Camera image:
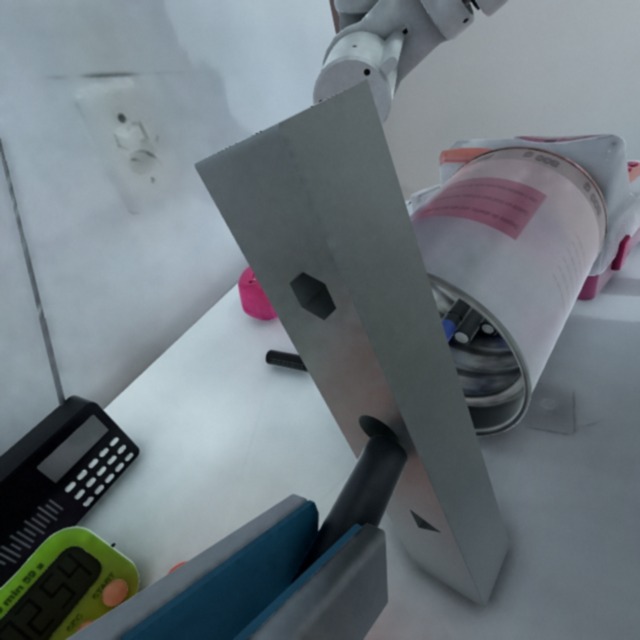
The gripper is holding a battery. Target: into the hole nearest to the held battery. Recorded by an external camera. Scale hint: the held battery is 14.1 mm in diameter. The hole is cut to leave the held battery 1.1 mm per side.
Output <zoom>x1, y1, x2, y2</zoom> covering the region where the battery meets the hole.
<zoom>310, 360, 510, 560</zoom>
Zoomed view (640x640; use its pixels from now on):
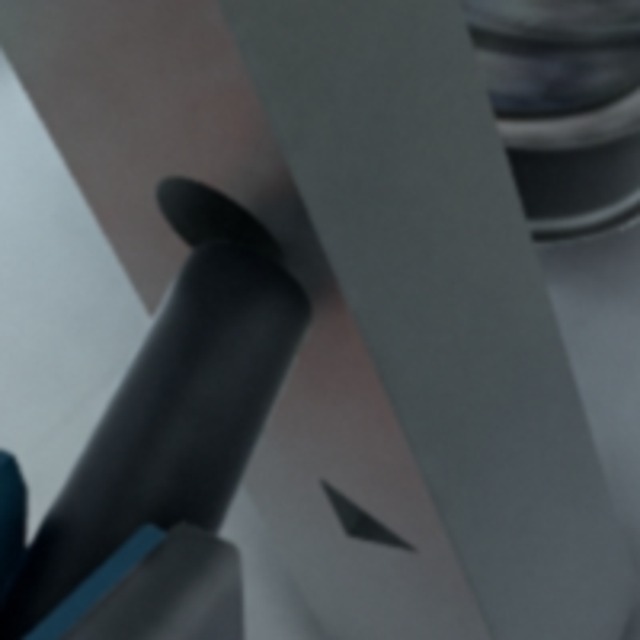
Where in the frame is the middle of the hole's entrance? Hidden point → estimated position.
[220, 232]
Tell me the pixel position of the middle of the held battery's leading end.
[255, 275]
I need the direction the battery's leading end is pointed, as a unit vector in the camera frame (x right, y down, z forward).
[0.51, -0.57, 0.65]
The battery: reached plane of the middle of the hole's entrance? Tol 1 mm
Yes
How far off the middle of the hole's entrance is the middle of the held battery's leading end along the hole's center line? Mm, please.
0.5 mm
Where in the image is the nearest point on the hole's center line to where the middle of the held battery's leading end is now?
[217, 236]
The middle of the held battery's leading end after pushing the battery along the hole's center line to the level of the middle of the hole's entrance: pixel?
[258, 271]
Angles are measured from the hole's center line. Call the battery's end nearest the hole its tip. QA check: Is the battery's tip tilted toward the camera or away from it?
The tip is tilted 7° away from the camera.
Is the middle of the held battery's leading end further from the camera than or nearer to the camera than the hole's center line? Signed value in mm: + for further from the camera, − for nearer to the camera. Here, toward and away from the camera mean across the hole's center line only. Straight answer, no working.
2.1
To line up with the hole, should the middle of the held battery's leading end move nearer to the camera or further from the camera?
Nearer
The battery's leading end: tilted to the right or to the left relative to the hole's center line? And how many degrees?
Left, 6°
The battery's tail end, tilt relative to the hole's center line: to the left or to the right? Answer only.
Right
